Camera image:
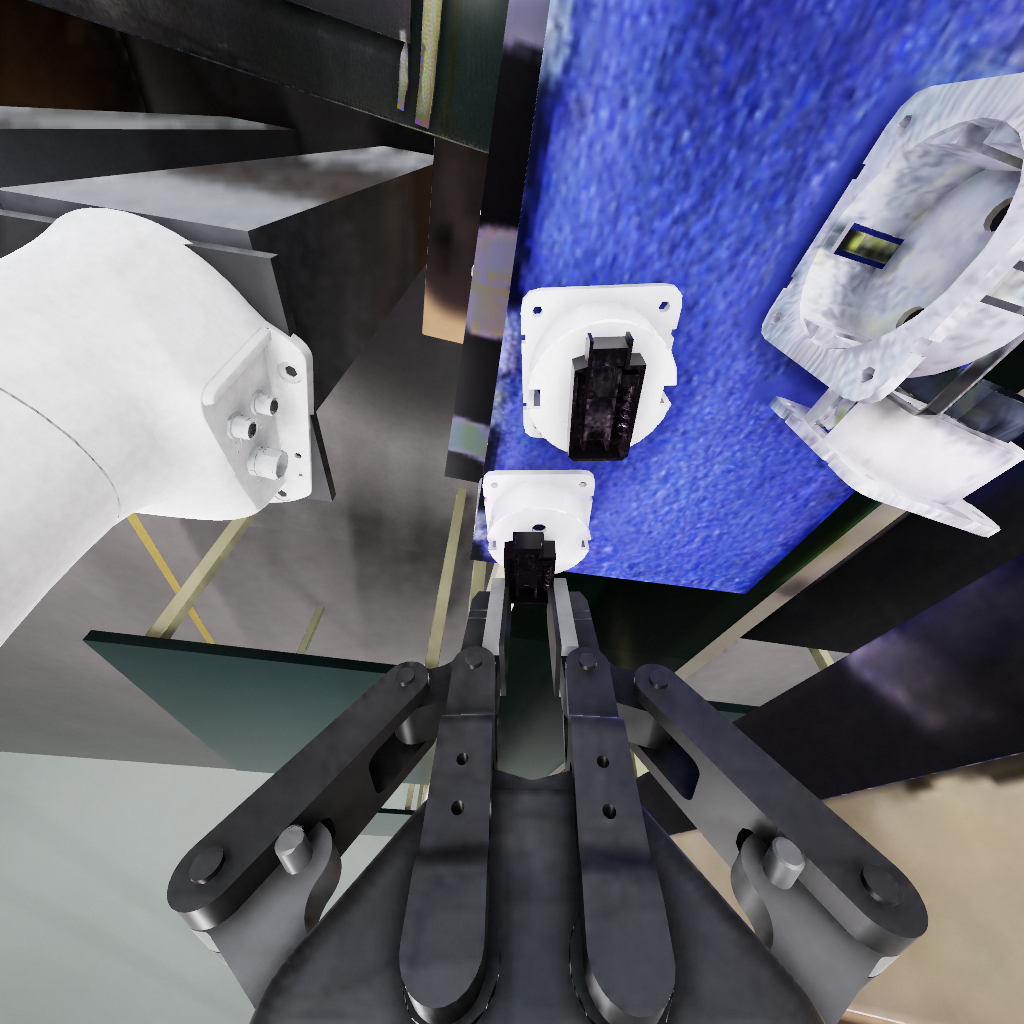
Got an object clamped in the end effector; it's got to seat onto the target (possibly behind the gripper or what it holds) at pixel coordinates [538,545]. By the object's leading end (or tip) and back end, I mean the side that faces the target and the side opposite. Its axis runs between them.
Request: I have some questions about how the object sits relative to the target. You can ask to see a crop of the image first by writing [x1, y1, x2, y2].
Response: [420, 430, 620, 630]
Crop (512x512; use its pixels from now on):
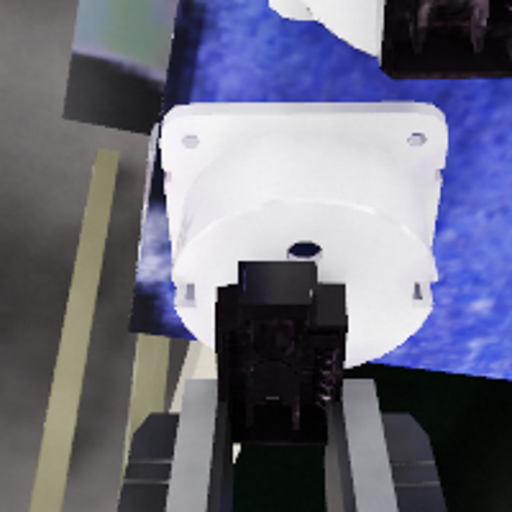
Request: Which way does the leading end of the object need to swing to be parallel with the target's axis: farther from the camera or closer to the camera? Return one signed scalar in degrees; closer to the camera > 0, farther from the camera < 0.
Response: -1
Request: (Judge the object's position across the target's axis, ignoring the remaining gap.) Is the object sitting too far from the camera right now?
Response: No
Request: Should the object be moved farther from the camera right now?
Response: Yes
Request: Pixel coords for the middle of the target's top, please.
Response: x=303, y=295
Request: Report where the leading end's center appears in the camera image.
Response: x=279, y=338
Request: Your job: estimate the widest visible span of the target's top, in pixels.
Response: 264
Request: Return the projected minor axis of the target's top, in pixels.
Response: 174
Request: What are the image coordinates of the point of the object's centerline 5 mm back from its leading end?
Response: x=279, y=366
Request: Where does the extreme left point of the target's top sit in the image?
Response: x=170, y=297
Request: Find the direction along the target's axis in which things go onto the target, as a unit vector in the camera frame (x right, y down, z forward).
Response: [0.02, -0.70, 0.71]
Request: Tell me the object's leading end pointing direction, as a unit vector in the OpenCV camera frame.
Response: [0.03, -0.71, 0.71]
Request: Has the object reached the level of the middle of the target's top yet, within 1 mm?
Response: No
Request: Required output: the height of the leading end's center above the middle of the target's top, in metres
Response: 0.012
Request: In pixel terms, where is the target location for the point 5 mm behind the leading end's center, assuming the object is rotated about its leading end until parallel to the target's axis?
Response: x=279, y=366
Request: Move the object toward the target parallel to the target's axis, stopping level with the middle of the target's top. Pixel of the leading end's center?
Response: x=279, y=275
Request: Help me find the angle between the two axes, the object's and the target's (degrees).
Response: 1
